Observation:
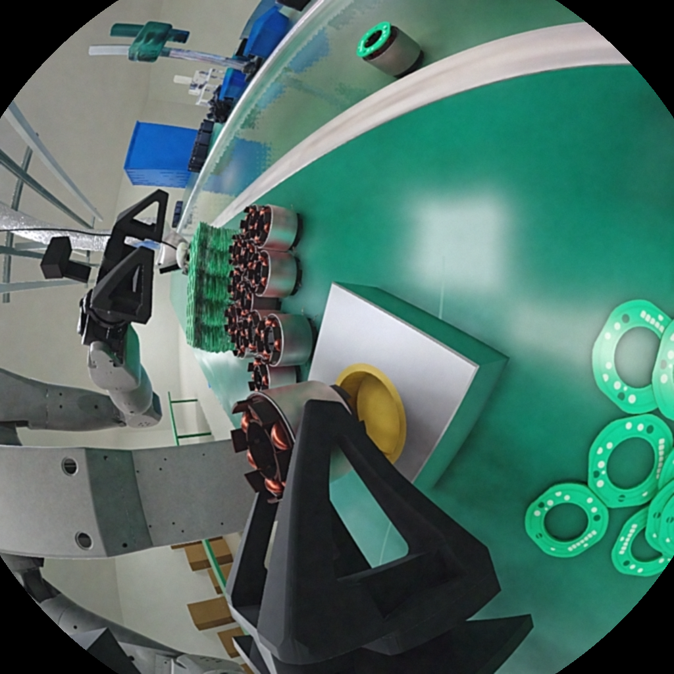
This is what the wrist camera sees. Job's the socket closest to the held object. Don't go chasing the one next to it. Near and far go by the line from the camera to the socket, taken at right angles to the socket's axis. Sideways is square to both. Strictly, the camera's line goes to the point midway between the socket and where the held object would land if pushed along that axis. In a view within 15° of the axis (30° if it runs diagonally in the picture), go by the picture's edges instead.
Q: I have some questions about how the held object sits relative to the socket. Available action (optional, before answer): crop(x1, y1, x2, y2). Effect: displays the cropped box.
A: crop(220, 260, 460, 500)
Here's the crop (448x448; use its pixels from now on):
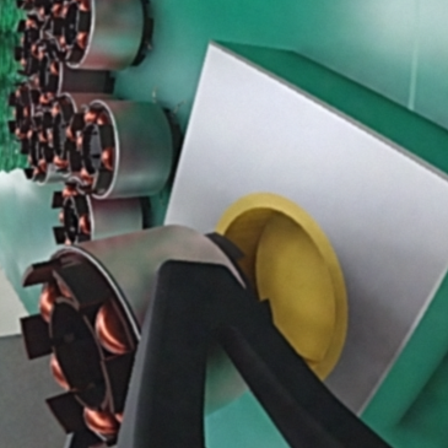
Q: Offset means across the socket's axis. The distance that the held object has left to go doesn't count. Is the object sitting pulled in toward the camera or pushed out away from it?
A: Pulled in toward the camera, 3.2 mm.
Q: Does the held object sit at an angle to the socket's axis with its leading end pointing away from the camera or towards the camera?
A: Away
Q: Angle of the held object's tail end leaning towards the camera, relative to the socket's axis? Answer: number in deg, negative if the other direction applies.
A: 5
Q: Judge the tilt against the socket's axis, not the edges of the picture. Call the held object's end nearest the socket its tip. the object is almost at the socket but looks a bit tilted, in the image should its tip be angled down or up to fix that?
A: its tip should be angled down.
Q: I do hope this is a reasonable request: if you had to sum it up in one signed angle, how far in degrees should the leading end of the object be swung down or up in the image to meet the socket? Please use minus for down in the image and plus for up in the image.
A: -5°
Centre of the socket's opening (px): (267, 294)
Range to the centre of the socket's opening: 14.3 cm
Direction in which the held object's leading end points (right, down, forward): [0.73, -0.07, 0.68]
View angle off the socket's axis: 50°
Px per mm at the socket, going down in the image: 3.6
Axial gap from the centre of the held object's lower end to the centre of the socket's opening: 21.1 mm
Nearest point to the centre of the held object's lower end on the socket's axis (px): (204, 310)
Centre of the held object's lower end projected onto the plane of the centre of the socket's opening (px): (274, 293)
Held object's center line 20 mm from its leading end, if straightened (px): (138, 325)
